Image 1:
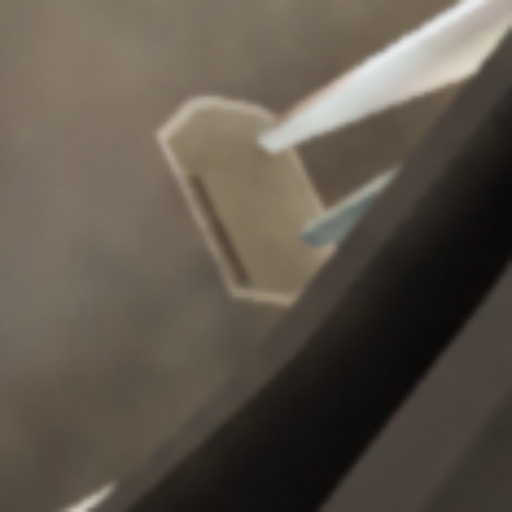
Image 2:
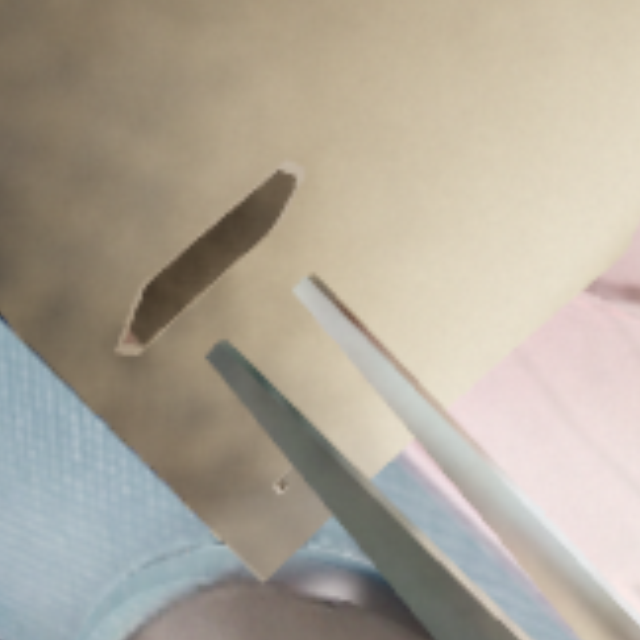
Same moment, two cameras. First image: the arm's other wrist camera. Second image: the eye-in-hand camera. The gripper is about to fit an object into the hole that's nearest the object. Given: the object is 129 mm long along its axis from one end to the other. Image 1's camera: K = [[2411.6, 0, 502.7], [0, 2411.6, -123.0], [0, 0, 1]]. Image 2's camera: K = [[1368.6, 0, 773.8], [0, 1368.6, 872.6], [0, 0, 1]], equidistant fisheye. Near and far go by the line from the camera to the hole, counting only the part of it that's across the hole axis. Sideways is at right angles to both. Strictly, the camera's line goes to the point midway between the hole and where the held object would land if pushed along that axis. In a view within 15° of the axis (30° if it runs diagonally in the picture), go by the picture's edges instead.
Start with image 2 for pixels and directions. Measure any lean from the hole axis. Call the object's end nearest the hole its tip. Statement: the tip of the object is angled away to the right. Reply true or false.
true

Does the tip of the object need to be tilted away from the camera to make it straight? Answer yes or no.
no

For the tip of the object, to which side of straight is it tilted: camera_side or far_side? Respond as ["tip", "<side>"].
["tip", "far_side"]

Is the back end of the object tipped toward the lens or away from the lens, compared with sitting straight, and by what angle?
Toward the lens, 3°
